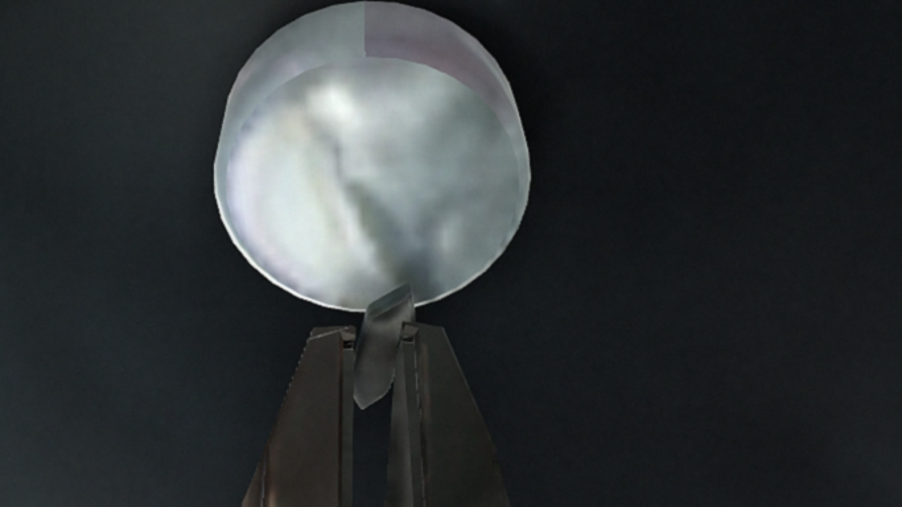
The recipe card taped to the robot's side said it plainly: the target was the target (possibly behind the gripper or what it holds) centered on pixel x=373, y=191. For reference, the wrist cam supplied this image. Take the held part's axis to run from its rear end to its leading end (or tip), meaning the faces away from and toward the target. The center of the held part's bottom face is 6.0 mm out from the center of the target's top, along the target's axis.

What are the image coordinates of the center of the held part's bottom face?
(381,342)

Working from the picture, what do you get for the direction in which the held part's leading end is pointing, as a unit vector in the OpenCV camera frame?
[-0.06, -0.59, 0.81]

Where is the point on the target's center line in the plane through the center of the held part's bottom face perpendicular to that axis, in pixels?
(374,219)

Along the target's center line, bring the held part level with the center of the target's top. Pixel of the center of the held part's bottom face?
(380,311)

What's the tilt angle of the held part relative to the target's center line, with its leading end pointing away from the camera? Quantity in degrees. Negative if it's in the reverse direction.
-4

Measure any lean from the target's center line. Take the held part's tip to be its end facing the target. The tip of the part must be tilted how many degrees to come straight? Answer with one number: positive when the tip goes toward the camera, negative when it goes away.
-4°

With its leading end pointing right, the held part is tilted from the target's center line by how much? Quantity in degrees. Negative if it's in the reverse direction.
0

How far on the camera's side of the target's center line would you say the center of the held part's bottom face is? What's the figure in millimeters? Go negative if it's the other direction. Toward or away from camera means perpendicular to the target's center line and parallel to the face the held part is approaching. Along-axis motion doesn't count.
-17.1

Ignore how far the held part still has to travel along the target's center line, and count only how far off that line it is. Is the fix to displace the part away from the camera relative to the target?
No
